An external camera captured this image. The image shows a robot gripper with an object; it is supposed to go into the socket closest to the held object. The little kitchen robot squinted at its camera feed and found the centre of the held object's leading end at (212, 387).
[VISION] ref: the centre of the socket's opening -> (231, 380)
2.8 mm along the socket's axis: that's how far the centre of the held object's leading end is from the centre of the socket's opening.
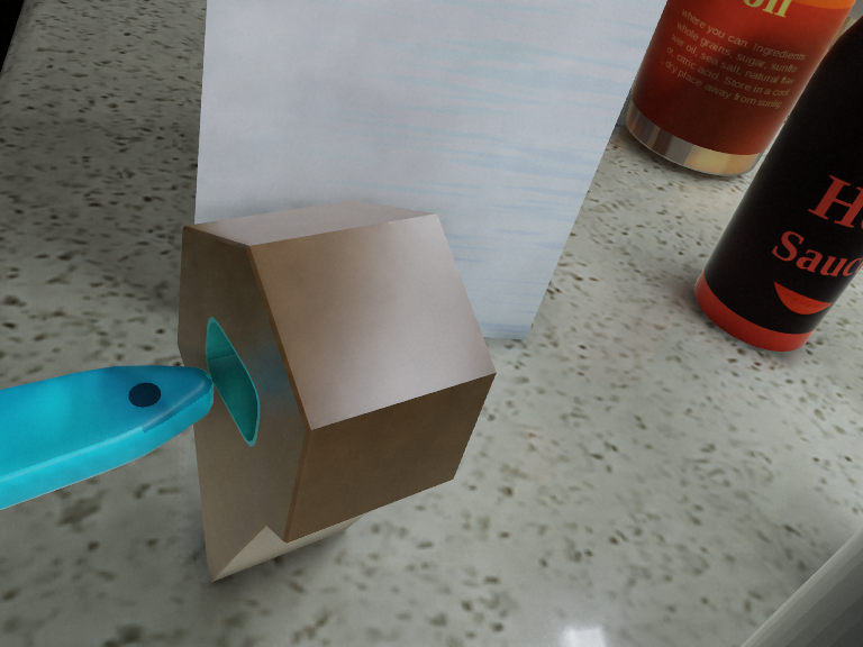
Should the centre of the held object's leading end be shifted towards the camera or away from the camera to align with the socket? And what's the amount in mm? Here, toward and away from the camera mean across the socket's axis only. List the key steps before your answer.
Leading end at (212, 387), socket at (231, 380)
Gap along the axis ≈ 2.8 mm
Pushed straight in, it lands at (227, 382)
Its miss has a component of 3.7 px away from the camera
Scale that way ≈ 1.86 px/mm
Offset = 3.7 / 1.86 = 2.0 mm
So: Towards, 2.0 mm

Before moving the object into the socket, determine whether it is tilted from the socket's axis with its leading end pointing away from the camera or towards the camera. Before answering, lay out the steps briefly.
If it were straight, the object would be seen about 73° from end-on
It's seen about 75° from end-on
Its tail end leans 75 - 73 = 2° away from the camera, so its leading end points towards the camera
So: Towards

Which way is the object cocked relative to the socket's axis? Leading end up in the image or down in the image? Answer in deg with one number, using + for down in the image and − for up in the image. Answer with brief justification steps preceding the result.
Leading end at (212, 387)
30 mm back along its center line: (22, 440)
If it were straight, that would be at (22, 436)
The difference has a component of 3.5 px down in the image
At about 6.58 px/mm, that's 3.5 / 6.58 = 0.5 mm
Its tail end leans asin(0.5 / 30) = 1° that way, so its leading end points up in the image
So: -1

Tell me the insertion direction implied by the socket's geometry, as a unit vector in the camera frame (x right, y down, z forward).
[0.82, -0.21, 0.53]

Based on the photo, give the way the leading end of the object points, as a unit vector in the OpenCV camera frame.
[0.83, -0.23, 0.50]
